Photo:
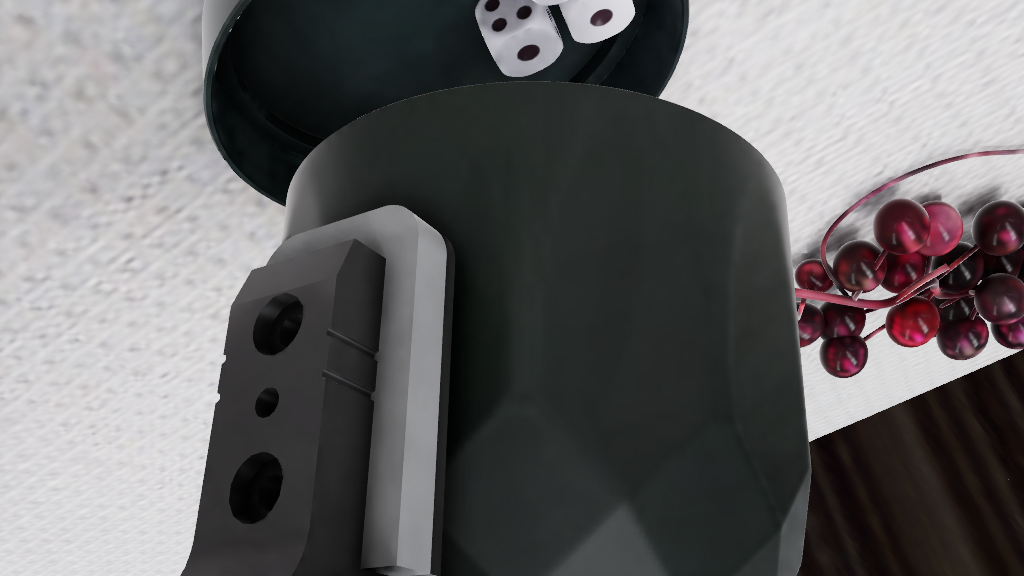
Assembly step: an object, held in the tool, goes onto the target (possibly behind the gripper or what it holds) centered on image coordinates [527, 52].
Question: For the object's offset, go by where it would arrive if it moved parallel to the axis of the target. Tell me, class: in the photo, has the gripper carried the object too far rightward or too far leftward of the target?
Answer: It has carried it too far leftward.

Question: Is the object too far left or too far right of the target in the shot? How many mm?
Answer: Left, 8.6 mm

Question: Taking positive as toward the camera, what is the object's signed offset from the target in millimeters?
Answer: +2.0 mm

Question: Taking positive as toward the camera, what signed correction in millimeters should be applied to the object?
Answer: -2.0 mm

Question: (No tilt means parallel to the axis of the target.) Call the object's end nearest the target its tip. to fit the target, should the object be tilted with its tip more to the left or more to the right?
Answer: left

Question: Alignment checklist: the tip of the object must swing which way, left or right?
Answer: left
